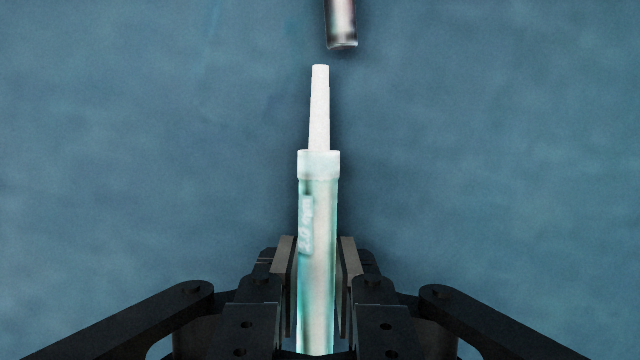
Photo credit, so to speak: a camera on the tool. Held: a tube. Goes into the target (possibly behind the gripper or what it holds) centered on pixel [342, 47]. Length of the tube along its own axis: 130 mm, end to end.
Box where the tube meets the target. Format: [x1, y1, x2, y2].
[250, 0, 390, 140]
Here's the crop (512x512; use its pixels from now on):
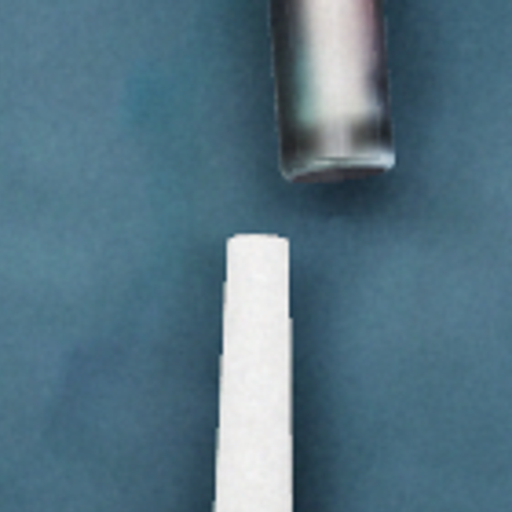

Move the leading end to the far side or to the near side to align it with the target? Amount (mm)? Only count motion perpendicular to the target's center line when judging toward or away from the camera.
Hard to tell from this view: somewhere between 12.0 mm to the near side and 0.0 mm. I'd look again from closer, or from another side.

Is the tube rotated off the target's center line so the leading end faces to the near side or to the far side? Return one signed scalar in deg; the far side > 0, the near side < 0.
4

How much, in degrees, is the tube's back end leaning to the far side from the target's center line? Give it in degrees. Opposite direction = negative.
-4
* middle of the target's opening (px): x=338, y=174
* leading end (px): x=258, y=240
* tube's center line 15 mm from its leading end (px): x=255, y=394
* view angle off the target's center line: 83°
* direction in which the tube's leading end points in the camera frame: [0.02, -0.99, -0.14]
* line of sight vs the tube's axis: 82°

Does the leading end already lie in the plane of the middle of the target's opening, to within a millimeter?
no
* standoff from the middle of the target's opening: 5.2 mm
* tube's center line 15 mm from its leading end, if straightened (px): x=271, y=393
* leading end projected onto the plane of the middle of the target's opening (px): x=253, y=185
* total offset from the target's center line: 8.6 mm
